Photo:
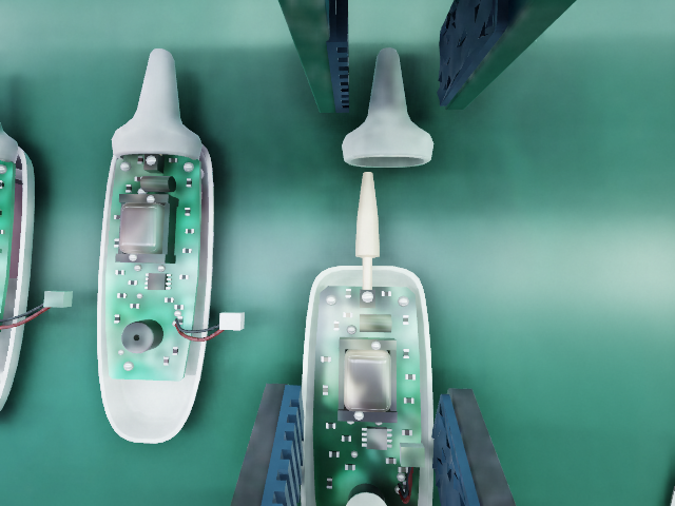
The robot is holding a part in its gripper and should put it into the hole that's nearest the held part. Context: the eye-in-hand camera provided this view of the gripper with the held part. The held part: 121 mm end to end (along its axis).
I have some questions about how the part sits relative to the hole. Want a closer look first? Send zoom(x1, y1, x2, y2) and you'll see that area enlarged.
zoom(250, 90, 470, 310)
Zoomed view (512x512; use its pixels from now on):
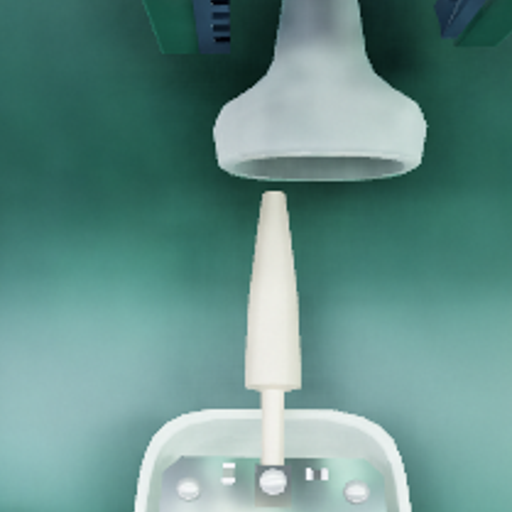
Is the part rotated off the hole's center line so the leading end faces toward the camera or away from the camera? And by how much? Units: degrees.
away, 4.7°
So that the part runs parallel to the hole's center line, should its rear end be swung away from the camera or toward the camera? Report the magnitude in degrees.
away, 4.7°
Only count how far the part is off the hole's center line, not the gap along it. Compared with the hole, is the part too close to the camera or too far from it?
Too close
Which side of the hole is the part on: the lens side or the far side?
the lens side
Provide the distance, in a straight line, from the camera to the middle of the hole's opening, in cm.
10.7 cm
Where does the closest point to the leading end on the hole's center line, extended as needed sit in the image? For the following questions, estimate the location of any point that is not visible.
(318, 200)
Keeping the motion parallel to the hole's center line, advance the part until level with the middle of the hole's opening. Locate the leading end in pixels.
(274, 160)
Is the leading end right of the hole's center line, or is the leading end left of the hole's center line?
left
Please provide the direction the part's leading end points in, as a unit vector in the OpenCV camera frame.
[0.02, -0.99, 0.15]
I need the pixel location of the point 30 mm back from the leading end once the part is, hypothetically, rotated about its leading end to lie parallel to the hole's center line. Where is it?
(271, 432)
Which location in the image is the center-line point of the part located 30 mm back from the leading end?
(272, 432)
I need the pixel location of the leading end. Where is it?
(273, 194)
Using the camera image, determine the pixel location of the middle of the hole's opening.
(318, 167)
